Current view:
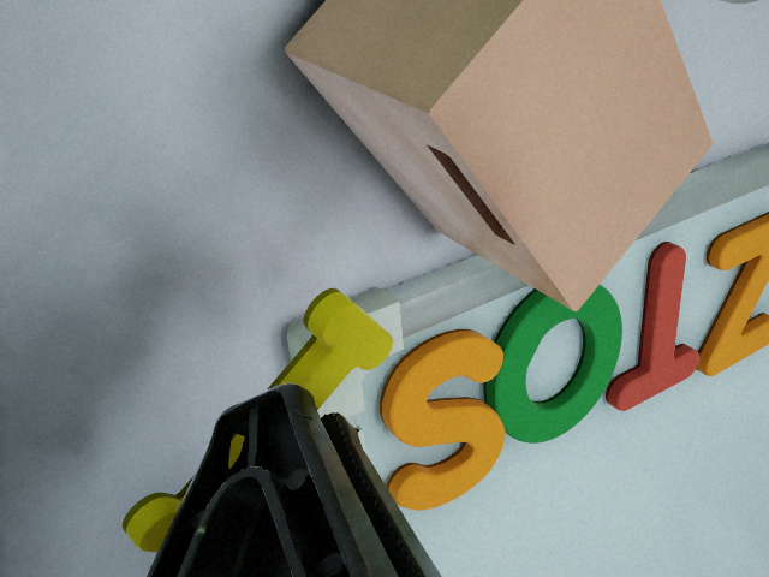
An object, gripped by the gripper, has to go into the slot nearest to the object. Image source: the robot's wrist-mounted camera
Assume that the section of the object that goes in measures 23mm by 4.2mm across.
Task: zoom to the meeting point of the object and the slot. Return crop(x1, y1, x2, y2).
crop(280, 80, 620, 420)
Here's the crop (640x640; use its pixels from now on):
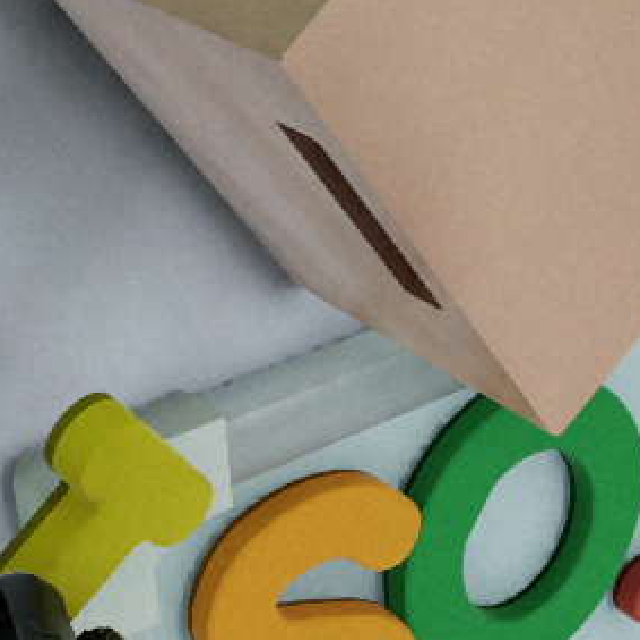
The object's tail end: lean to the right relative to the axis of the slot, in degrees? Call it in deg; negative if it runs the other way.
0
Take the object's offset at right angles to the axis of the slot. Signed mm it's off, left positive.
0.9 mm
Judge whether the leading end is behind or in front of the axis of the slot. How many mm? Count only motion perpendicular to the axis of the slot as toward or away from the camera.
behind, 0.1 mm
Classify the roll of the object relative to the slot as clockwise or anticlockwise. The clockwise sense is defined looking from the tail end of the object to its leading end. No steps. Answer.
clockwise
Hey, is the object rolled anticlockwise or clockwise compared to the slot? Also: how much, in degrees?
clockwise, 18 degrees
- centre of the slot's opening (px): [365, 222]
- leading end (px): [167, 441]
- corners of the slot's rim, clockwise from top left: [274, 120], [317, 140], [446, 314], [405, 291]
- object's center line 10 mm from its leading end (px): [85, 538]
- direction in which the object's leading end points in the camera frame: [0.64, -0.76, 0.07]
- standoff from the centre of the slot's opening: 23.7 mm
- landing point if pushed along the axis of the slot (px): [356, 214]
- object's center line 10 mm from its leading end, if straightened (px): [86, 538]
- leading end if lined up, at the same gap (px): [176, 448]
